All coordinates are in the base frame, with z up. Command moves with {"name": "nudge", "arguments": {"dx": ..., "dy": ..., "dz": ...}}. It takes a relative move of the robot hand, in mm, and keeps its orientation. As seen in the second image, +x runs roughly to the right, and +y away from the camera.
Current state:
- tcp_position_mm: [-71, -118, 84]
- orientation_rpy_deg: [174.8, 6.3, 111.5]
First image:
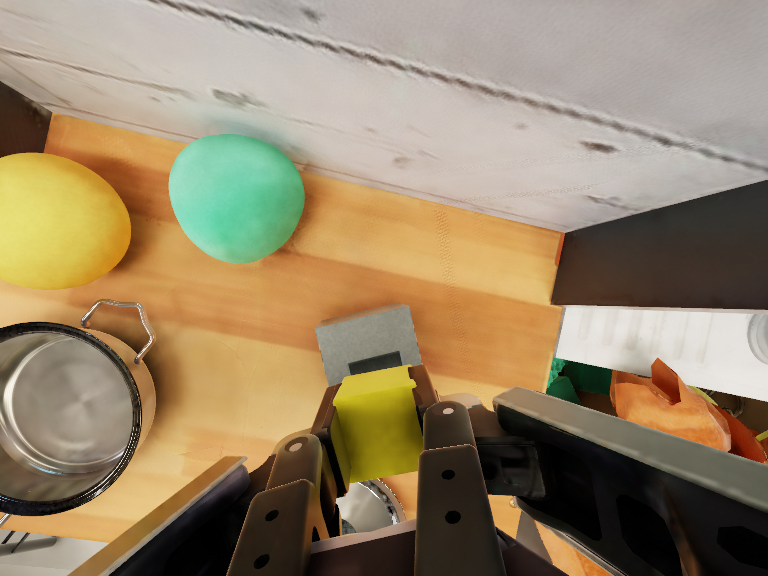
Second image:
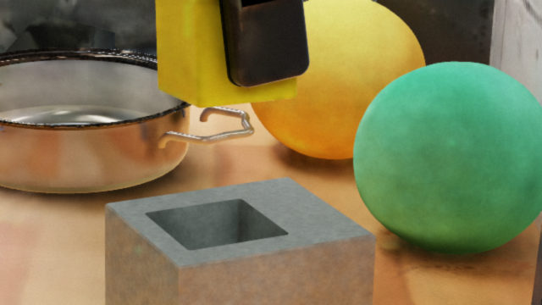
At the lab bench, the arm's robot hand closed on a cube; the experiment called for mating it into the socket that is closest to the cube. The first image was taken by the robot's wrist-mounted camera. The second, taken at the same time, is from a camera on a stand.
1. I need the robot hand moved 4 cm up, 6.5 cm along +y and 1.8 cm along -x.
{"name": "nudge", "arguments": {"dx": -18, "dy": 65, "dz": 40}}
